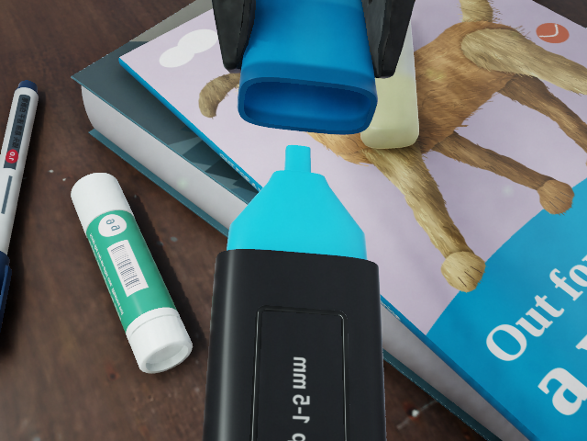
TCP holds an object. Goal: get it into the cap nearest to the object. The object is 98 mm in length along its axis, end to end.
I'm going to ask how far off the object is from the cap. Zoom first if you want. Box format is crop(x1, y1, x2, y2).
crop(140, 40, 430, 330)
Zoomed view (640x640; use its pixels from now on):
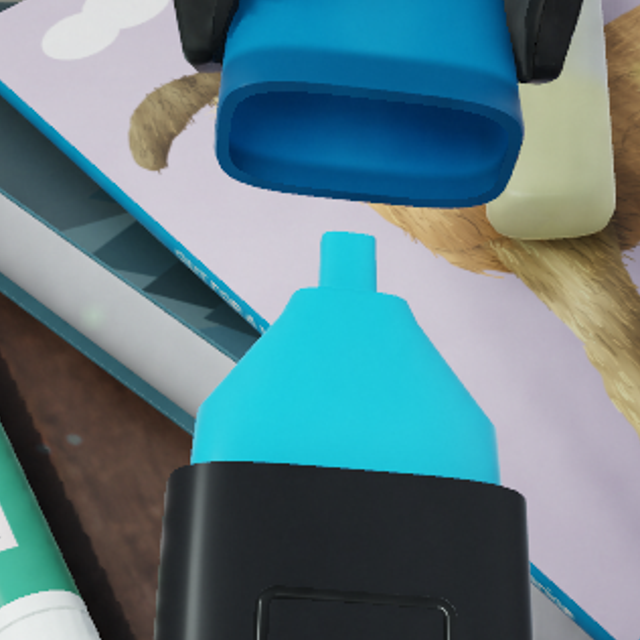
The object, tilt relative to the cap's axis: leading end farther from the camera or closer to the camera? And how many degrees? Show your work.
Leading end at [348, 231]
30 mm back along its center line: [343, 563]
If it were straight, that would be at [346, 539]
The difference has a component of 27.1 px farther from the camera
At about 6.89 px/mm, that's 27.1 / 6.89 = 3.9 mm
Its back end leans asin(3.9 / 30) = 7° that way, so its leading end points closer to the camera
=> Closer, 7 degrees
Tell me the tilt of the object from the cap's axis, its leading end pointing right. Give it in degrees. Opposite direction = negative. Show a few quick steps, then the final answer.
Leading end at [348, 231]
30 mm back along its center line: [343, 563]
If it were straight, that would be at [346, 539]
The difference has a component of 3.8 px left
At about 13.66 px/mm, that's 3.8 / 13.66 = 0.3 mm
Its back end leans asin(0.3 / 30) = 1° that way, so its leading end points right
=> +1
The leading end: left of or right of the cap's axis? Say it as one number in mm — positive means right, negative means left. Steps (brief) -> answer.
Leading end at [348, 231], cap at [368, 147]
Gap along the axis ≈ 9.3 mm
Pushed straight in, it lands at [348, 153]
Its miss has a component of 19.5 px left
Scale that way ≈ 11.33 px/mm
Offset = 19.5 / 11.33 = 1.7 mm
=> -1.7
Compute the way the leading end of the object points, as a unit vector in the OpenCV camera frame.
[0.02, -0.88, 0.48]
